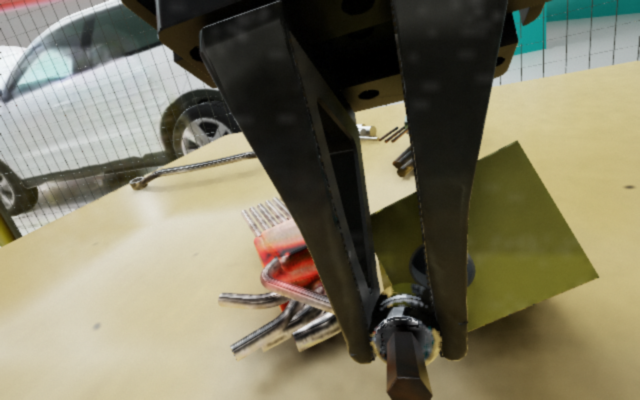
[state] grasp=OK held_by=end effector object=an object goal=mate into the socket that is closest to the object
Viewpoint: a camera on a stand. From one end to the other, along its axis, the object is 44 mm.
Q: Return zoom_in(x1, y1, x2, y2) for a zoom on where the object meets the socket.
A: zoom_in(280, 150, 530, 400)
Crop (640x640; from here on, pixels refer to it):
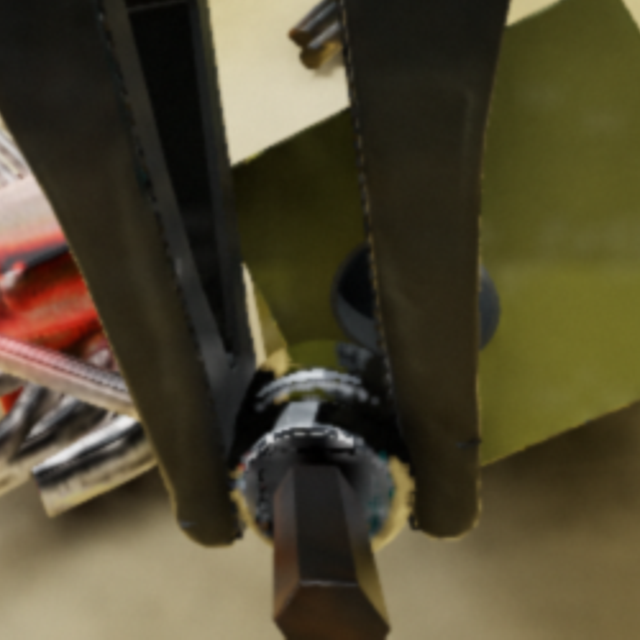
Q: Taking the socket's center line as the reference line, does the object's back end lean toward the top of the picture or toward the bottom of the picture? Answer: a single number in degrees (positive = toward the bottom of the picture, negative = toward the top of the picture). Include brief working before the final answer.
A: Leading end at (329, 410)
30 mm back along its center line: (326, 529)
If it were straight, that would be at (333, 523)
The difference has a component of 6.6 px toward the bottom of the picture
At about 14.85 px/mm, that's 6.6 / 14.85 = 0.4 mm
Its back end leans asin(0.4 / 30) = 1° that way, so its leading end points toward the top of the picture
Answer: 1
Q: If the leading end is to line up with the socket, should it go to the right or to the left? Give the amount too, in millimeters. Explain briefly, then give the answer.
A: Leading end at (329, 410), socket at (413, 301)
Gap along the axis ≈ 17.8 mm
Pushed straight in, it lands at (327, 371)
Its miss has a component of 86.9 px to the left
Scale that way ≈ 8.83 px/mm
Offset = 86.9 / 8.83 = 9.8 mm
Answer: Right, 9.8 mm
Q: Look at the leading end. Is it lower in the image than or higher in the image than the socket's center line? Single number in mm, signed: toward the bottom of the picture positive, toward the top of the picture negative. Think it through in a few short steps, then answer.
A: Leading end at (329, 410), socket at (413, 301)
Gap along the axis ≈ 17.8 mm
Pushed straight in, it lands at (327, 371)
Its miss has a component of 74.1 px toward the bottom of the picture
Scale that way ≈ 8.56 px/mm
Offset = 74.1 / 8.56 = 8.7 mm
Answer: 8.7
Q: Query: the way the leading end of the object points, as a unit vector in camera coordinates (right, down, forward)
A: [0.24, 0.02, 0.97]
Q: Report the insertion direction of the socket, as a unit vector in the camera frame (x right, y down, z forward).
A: [0.23, 0.04, 0.97]
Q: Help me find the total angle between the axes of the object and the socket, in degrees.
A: 1°
